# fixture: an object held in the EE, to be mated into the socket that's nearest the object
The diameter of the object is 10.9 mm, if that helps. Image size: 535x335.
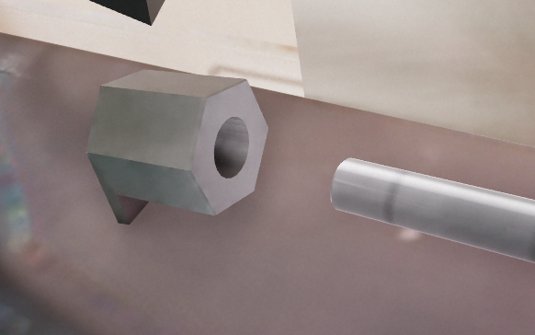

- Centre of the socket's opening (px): (232, 147)
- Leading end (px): (341, 183)
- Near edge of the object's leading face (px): (330, 181)
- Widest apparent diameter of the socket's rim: 62 px
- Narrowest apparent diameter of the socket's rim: 34 px
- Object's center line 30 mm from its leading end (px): (485, 219)
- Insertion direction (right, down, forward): [-0.80, -0.21, 0.56]
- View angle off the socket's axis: 56 degrees
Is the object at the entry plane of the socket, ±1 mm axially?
No
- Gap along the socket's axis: 29.8 mm
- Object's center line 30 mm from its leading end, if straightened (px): (486, 207)
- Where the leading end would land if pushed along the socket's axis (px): (224, 163)
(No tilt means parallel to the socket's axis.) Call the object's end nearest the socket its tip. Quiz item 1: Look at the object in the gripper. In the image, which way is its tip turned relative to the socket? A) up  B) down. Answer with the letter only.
A
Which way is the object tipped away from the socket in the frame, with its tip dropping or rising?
rising
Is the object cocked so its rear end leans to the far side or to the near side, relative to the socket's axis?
Far side
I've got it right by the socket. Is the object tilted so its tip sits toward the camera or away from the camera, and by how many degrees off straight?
Tip toward the camera, 2°
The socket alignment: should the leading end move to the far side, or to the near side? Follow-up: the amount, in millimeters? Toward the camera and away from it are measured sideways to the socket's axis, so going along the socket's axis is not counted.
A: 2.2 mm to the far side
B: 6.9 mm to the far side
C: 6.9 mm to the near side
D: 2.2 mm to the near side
A
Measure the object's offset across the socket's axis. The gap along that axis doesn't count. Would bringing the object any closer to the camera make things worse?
Yes
